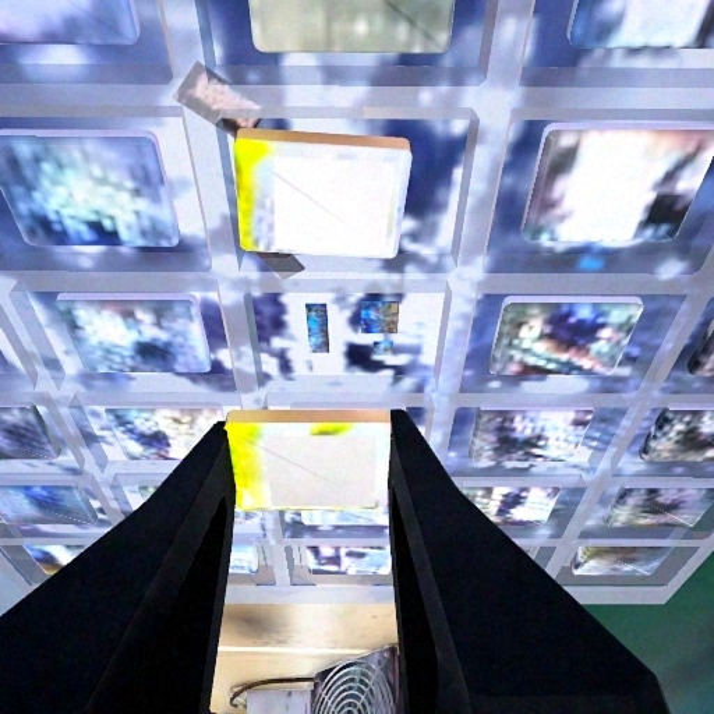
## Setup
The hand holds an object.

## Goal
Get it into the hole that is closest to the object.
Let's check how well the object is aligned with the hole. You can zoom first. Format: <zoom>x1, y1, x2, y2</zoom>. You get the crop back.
<zoom>60, 100, 500, 540</zoom>
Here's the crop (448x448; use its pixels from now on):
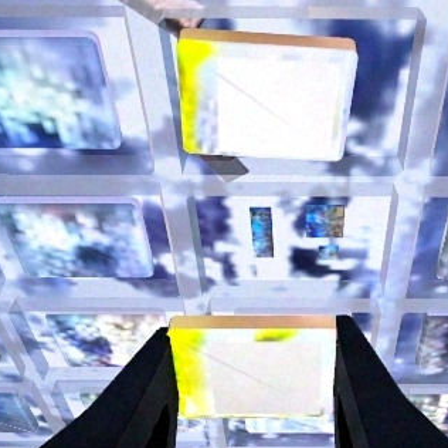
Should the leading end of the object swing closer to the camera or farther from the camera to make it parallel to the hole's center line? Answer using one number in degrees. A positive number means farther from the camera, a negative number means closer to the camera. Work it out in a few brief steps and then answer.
If it were straight, the object would be seen about 58° from end-on
It's seen about 48° from end-on
Its tail end leans 58 - 48 = 10° closer to the camera, so its leading end points farther from the camera
So: -10
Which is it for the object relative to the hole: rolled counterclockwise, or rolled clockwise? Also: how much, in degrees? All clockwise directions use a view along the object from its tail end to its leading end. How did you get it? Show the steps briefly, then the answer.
Across its leading end, its midline runs from [176, 359] to [336, 358]
Matched to the hole, that would run from [176, 359] to [336, 358]
So it's rolled about 0°
So: 0 degrees
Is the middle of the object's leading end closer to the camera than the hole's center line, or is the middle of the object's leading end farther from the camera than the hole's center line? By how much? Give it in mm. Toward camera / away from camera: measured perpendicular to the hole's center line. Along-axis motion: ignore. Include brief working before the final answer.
Leading end at [256, 358], hole at [292, 251]
Gap along the axis ≈ 32.7 mm
Pushed straight in, it lands at [262, 238]
Its miss has a component of 12.4 px closer to the camera
Scale that way ≈ 2.84 px/mm
Offset = 12.4 / 2.84 = 4.4 mm
So: 4.4 mm closer
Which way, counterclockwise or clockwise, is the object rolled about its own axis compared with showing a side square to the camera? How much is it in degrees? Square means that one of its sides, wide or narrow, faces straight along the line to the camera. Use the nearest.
4 degrees counterclockwise
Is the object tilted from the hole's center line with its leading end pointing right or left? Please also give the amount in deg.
0 degrees
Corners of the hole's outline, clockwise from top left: [185, 195], [399, 196], [383, 298], [202, 298]
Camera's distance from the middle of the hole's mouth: 16.8 cm
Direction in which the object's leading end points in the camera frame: [-0.01, -0.65, 0.76]
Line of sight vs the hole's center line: 49 degrees
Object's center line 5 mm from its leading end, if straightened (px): [255, 380]
